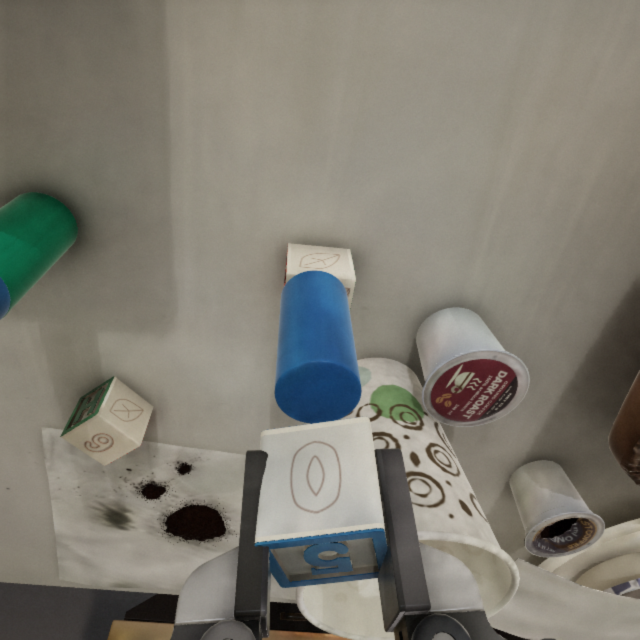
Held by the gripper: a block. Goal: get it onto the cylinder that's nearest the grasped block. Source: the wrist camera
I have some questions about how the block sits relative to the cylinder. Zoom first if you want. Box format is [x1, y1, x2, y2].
[130, 260, 510, 640]
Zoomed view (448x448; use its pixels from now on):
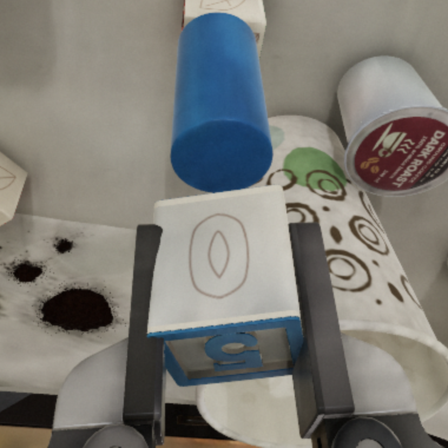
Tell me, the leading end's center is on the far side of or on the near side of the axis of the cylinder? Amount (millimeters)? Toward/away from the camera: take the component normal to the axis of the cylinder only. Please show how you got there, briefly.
Leading end at [227, 226], cylinder at [221, 158]
Gap along the axis ≈ 26.4 mm
Pushed straight on, it lands at [223, 151]
Its miss has a component of 7.5 px to the near side
Scale that way ≈ 2.6 px/mm
Offset = 7.5 / 2.6 = 2.9 mm
So: 2.9 mm to the near side
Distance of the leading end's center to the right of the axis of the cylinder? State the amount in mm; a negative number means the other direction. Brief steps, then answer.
Leading end at [227, 226], cylinder at [221, 158]
Gap along the axis ≈ 26.4 mm
Pushed straight on, it lands at [223, 151]
Its miss has a component of 1.9 px right
Scale that way ≈ 3.55 px/mm
Offset = 1.9 / 3.55 = 0.5 mm
So: 0.5
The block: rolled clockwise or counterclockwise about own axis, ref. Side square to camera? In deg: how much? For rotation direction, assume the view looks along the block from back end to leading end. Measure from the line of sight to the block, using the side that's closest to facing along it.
8° counterclockwise
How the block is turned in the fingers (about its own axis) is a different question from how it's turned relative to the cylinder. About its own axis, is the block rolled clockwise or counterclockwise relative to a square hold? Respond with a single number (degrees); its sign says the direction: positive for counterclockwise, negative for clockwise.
12
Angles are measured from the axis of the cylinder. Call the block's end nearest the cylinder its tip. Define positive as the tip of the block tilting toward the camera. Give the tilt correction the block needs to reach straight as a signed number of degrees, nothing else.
-9
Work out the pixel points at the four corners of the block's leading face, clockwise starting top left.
[152, 200], [281, 183], [292, 249], [181, 263]
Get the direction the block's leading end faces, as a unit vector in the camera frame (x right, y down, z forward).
[-0.04, -0.69, 0.72]
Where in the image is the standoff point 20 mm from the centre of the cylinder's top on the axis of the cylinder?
[224, 214]
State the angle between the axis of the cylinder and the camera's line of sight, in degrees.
44
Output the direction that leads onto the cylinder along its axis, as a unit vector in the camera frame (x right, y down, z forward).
[-0.03, -0.57, 0.82]
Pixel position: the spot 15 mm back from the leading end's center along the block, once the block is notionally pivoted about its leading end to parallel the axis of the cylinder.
[229, 281]
